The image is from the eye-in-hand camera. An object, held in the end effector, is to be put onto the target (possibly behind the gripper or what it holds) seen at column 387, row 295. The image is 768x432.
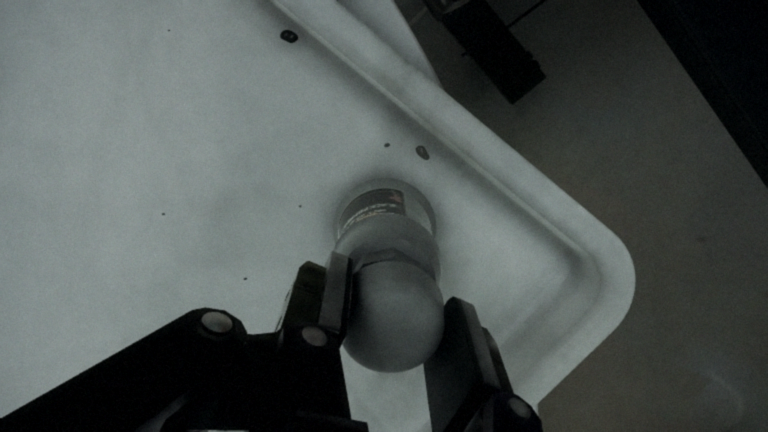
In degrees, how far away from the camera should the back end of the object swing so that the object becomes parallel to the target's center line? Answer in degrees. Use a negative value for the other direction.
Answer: -4
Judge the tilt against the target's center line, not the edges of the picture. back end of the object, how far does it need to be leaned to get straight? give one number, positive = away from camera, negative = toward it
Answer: -4°
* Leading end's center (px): (389, 310)
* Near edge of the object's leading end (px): (387, 261)
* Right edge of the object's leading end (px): (443, 306)
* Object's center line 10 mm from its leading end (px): (391, 329)
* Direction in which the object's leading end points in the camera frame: [-0.04, -0.35, 0.94]
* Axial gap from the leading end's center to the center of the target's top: 9.5 mm
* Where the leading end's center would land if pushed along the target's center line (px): (388, 295)
